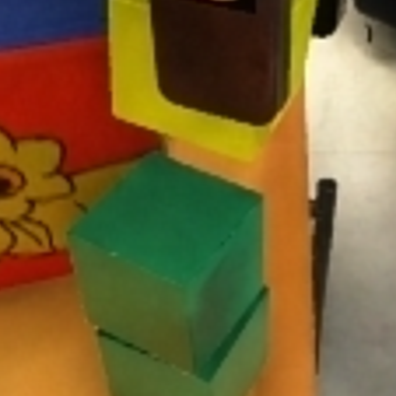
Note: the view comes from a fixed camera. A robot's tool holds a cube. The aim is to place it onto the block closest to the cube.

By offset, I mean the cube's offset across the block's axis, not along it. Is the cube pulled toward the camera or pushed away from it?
pushed
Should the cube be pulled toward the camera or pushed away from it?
pulled
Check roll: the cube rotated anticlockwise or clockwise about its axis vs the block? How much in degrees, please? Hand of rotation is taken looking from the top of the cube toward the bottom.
anticlockwise, 8.3 degrees
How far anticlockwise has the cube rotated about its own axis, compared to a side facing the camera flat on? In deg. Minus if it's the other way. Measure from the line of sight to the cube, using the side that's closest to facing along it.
-21.5
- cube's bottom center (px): (211, 100)
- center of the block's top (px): (167, 211)
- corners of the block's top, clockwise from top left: (61, 230), (151, 148), (266, 193), (185, 288)
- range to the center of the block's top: 15.1 cm
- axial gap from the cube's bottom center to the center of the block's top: 17.2 mm
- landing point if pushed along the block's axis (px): (214, 165)
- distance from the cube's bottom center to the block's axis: 16.9 mm
